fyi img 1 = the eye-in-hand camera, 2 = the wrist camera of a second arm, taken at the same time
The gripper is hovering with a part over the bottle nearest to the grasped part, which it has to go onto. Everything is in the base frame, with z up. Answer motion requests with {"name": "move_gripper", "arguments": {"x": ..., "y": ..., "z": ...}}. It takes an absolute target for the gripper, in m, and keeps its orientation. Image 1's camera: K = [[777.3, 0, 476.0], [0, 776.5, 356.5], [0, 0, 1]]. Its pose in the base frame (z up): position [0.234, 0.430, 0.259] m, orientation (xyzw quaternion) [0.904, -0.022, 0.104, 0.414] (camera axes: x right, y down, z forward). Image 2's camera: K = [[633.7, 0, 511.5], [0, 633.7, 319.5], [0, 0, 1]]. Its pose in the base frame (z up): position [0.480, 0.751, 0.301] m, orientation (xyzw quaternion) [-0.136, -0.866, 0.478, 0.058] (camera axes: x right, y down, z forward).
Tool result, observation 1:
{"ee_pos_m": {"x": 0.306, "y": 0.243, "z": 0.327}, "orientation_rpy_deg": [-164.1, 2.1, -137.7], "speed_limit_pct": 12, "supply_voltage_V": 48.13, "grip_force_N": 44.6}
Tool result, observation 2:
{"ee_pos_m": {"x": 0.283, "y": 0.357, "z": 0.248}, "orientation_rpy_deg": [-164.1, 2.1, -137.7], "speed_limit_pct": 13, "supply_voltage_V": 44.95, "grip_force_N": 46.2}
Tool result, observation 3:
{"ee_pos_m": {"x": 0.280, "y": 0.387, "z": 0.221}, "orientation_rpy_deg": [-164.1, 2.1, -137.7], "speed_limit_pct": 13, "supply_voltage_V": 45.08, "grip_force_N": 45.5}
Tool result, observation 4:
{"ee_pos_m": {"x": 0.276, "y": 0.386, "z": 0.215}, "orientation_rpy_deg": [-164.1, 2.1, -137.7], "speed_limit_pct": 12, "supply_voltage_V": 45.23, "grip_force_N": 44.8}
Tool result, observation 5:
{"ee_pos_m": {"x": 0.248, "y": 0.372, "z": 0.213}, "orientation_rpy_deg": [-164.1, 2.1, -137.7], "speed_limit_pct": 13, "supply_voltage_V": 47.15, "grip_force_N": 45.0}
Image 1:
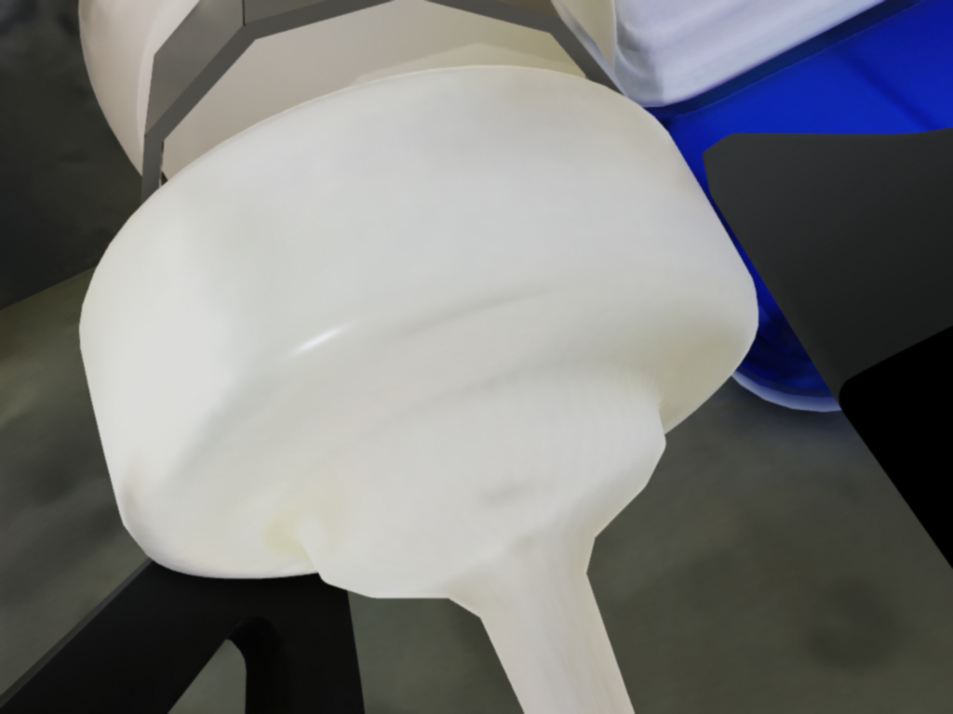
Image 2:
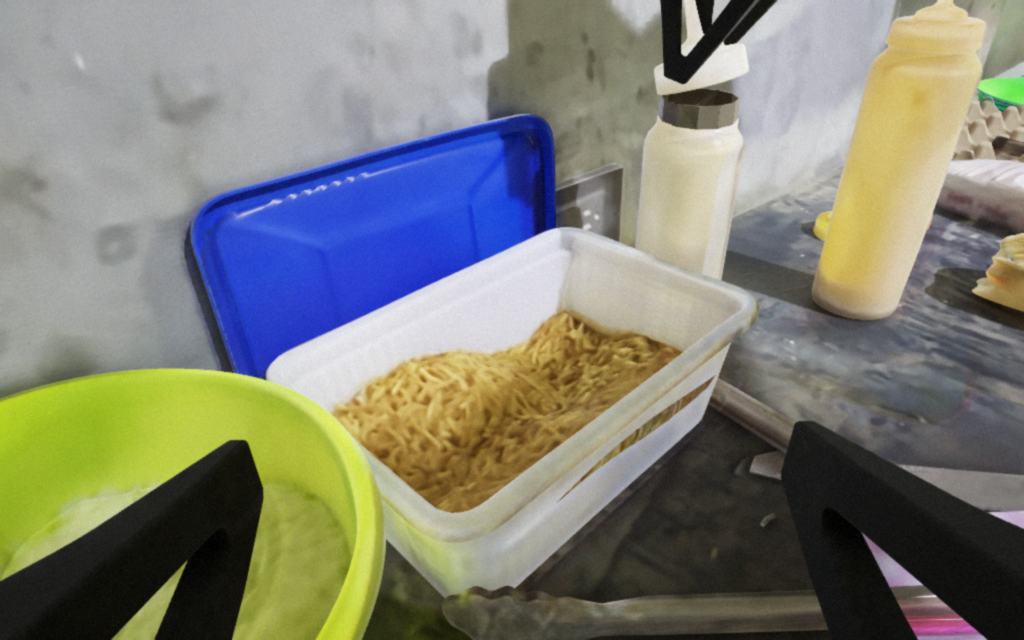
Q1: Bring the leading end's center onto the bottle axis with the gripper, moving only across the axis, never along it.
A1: {"name": "move_gripper", "arguments": {"x": 0.249, "y": 0.372, "z": 0.213}}
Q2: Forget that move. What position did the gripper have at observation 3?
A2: {"x": 0.280, "y": 0.387, "z": 0.221}
